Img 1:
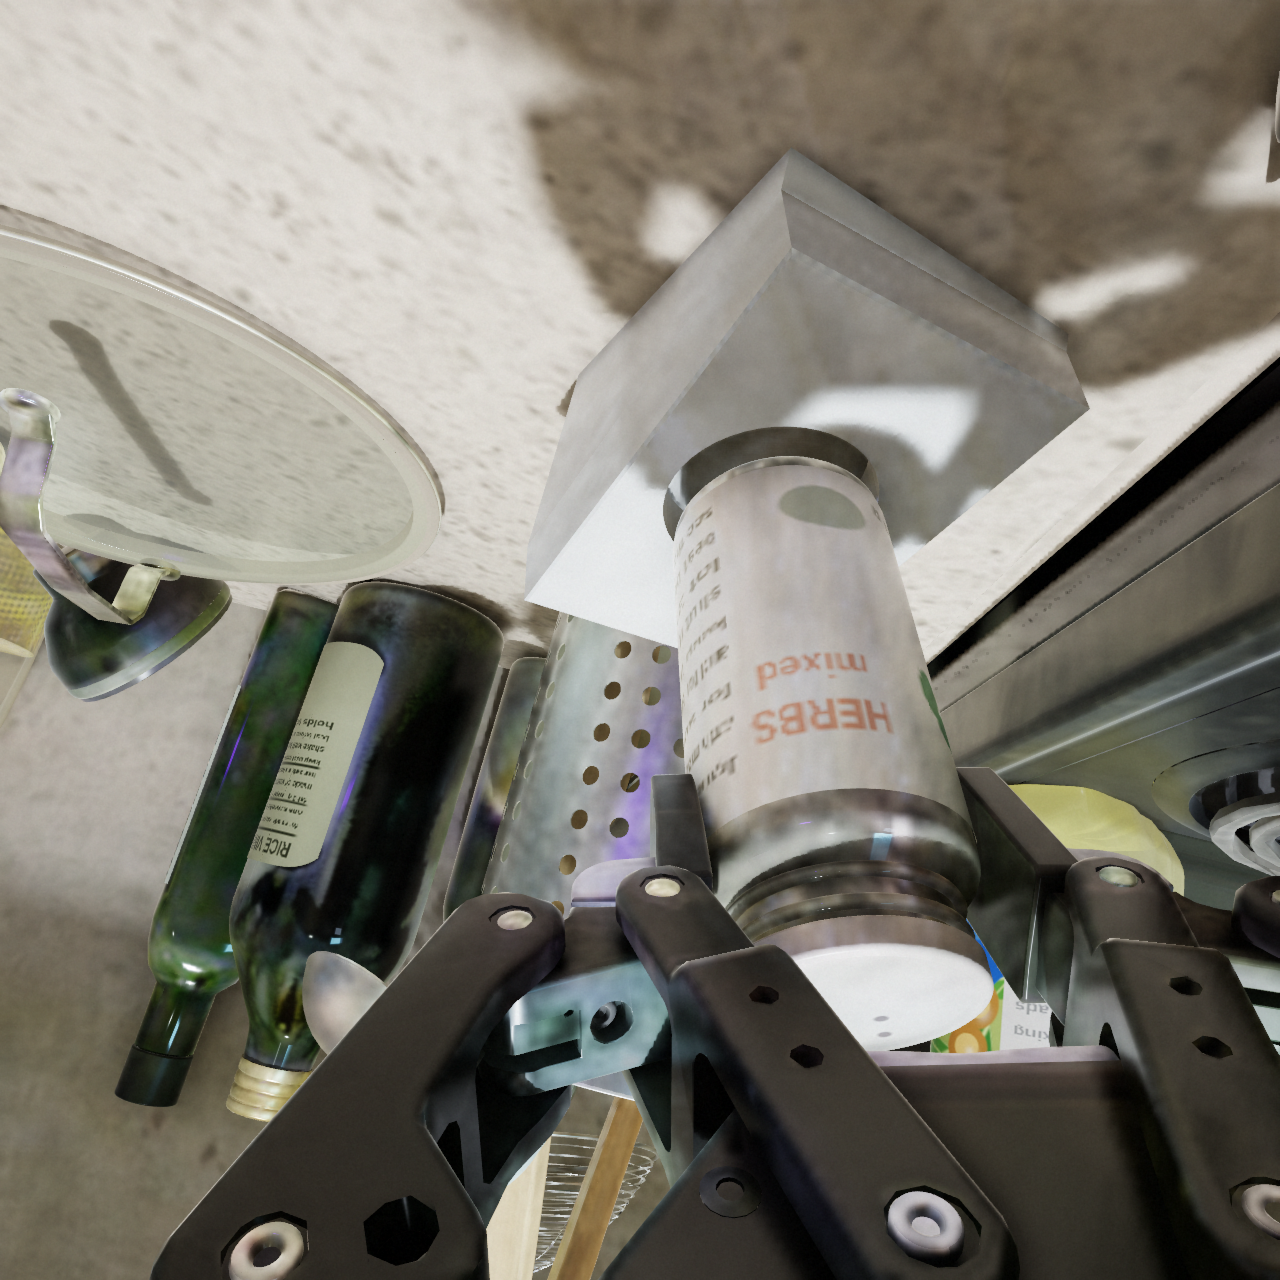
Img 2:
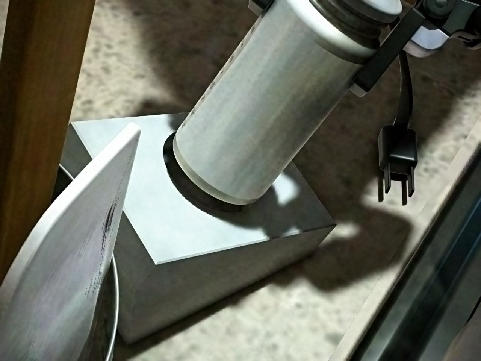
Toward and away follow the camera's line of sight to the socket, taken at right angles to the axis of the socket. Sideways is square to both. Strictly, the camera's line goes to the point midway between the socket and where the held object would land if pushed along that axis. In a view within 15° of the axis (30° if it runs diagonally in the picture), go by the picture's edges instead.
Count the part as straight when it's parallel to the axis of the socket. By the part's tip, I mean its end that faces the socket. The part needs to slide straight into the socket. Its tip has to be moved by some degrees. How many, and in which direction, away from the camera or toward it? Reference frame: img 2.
7.2 degrees, away from the camera.
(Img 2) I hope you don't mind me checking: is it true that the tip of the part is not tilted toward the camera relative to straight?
No
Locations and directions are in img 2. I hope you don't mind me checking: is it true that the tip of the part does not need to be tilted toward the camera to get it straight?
Yes
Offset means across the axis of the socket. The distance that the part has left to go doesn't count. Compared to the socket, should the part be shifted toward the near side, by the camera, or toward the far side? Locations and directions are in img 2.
Toward the far side, 3.6 mm.
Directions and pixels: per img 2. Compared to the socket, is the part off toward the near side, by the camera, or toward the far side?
Toward the near side, 3.6 mm.
